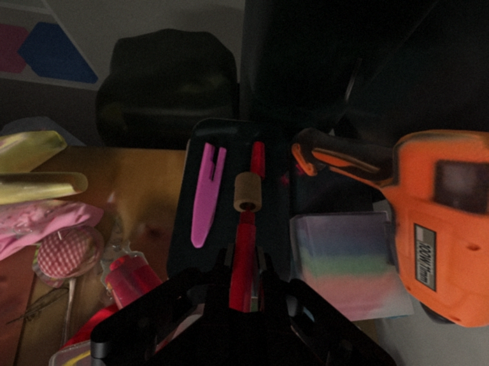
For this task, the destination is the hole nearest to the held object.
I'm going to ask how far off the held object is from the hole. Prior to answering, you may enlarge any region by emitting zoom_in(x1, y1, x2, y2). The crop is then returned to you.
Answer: zoom_in(210, 190, 310, 290)
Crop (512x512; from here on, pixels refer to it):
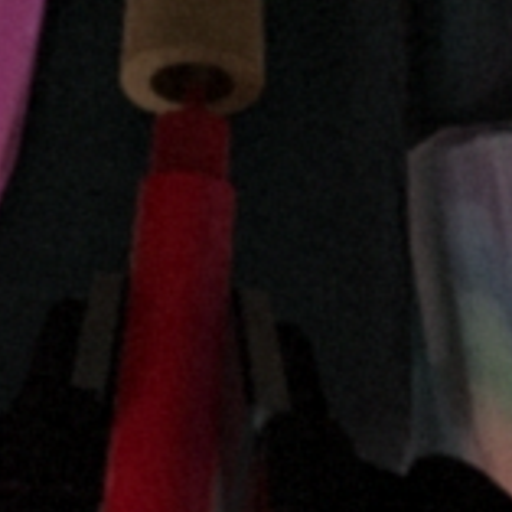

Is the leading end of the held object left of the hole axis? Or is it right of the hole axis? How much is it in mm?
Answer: 1 mm right
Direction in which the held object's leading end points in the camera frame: [0.09, -0.84, 0.54]

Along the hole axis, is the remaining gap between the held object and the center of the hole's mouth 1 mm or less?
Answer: Yes

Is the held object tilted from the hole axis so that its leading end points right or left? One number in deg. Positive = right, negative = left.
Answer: 3

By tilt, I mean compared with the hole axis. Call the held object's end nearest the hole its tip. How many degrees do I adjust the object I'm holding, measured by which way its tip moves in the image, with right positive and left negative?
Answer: -3°
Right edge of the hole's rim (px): [235, 85]
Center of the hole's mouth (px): [192, 84]
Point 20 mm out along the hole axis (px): [189, 172]
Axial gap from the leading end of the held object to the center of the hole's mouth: 1 mm
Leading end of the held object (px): [195, 84]

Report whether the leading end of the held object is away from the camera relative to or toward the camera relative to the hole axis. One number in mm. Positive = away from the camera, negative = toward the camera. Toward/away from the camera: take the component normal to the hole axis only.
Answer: -2
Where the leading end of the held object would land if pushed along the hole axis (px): [195, 80]

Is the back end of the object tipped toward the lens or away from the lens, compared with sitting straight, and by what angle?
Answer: Away from the lens, 5°

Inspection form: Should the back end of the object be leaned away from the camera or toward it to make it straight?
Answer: The back end should be leaned 5° toward the camera.
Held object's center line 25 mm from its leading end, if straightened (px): [193, 197]
